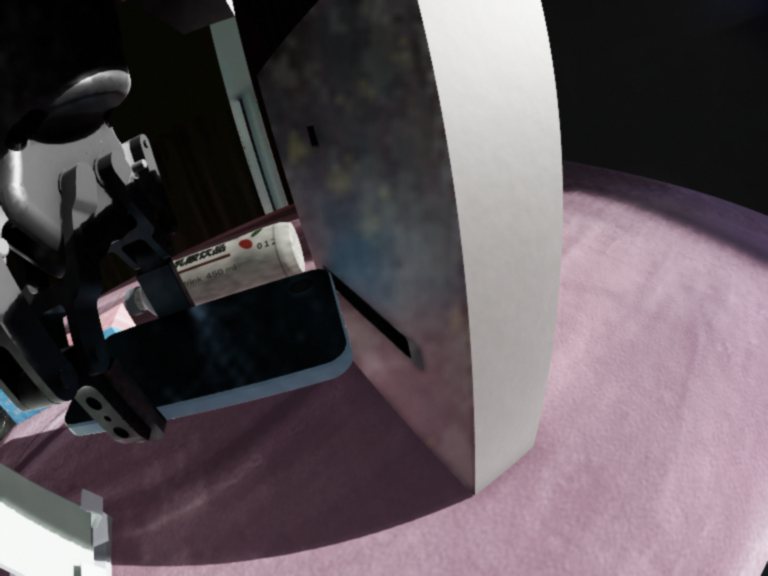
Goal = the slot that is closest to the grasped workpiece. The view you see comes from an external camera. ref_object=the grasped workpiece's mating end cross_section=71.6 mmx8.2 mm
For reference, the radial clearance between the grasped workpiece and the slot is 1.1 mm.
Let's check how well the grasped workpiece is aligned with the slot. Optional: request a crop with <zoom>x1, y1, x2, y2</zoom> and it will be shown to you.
<zoom>0, 106, 470, 576</zoom>
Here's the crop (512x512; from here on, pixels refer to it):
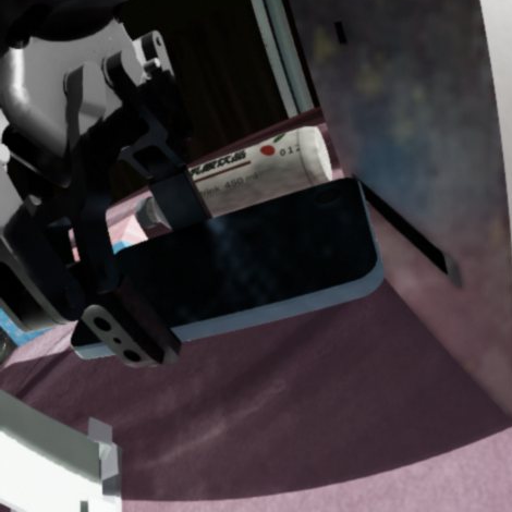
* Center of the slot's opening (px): (394, 219)
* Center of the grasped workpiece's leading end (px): (371, 220)
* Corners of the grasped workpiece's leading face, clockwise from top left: (358, 176), (363, 191), (388, 280), (383, 262)
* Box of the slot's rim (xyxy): [356, 178, 448, 276]
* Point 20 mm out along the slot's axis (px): (349, 241)
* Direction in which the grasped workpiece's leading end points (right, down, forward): [0.95, -0.28, 0.13]
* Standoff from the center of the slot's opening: 8 mm
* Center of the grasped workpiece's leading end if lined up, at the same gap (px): (376, 228)
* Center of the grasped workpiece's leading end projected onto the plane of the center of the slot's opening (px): (389, 211)

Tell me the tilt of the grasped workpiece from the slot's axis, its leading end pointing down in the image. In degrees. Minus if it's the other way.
10

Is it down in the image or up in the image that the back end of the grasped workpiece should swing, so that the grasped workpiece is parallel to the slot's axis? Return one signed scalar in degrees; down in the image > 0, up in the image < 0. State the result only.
10

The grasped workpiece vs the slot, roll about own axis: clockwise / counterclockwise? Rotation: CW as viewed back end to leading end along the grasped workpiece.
Clockwise

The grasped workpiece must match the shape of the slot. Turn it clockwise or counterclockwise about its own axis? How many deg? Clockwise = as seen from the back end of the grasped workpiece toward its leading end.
3° counterclockwise

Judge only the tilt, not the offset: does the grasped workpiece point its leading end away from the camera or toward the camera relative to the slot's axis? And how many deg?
12° toward

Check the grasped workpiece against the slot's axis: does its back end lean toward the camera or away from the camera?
Away
